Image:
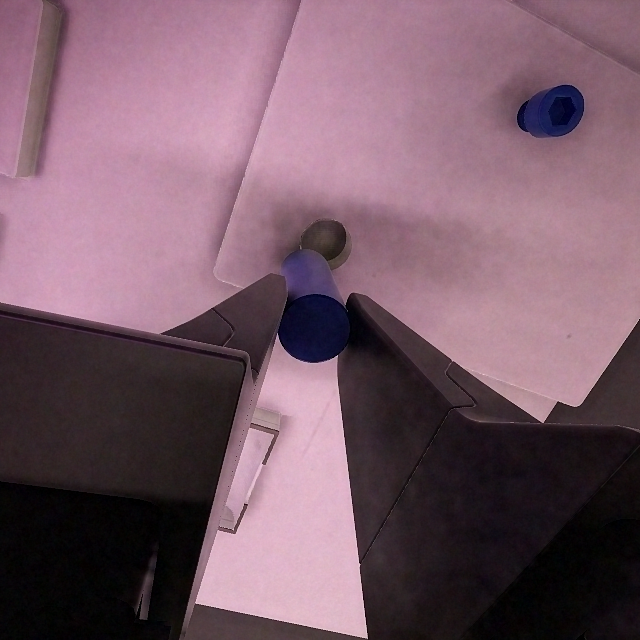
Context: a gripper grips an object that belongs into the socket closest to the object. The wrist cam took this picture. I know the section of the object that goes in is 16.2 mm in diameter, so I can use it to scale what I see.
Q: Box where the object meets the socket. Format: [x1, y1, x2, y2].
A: [240, 170, 400, 330]
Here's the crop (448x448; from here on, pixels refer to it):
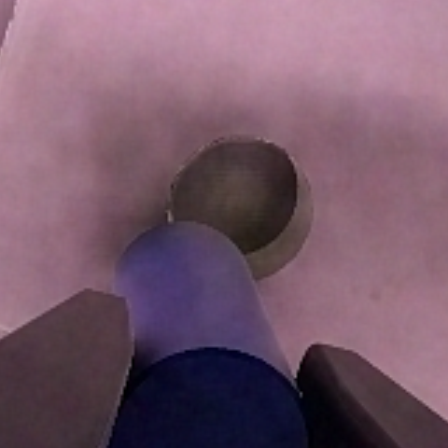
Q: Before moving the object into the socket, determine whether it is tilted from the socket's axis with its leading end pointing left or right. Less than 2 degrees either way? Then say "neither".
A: neither
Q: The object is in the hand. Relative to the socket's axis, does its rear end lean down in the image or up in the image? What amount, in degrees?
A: 0 degrees
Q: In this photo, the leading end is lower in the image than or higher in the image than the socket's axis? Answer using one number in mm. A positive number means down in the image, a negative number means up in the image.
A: 8.6
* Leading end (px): (182, 289)
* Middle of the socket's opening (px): (240, 210)
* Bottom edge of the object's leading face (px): (183, 355)
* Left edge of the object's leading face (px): (112, 290)
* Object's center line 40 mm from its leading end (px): (200, 403)
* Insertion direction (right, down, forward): [-0.07, -0.35, 0.93]
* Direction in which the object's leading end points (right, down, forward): [-0.07, -0.35, 0.94]
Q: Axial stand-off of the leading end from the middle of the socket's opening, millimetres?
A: Hard to tell when looking along the axis: probably 0 to 5 mm. A side view would help.
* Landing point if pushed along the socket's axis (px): (181, 284)
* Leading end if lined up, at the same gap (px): (242, 214)
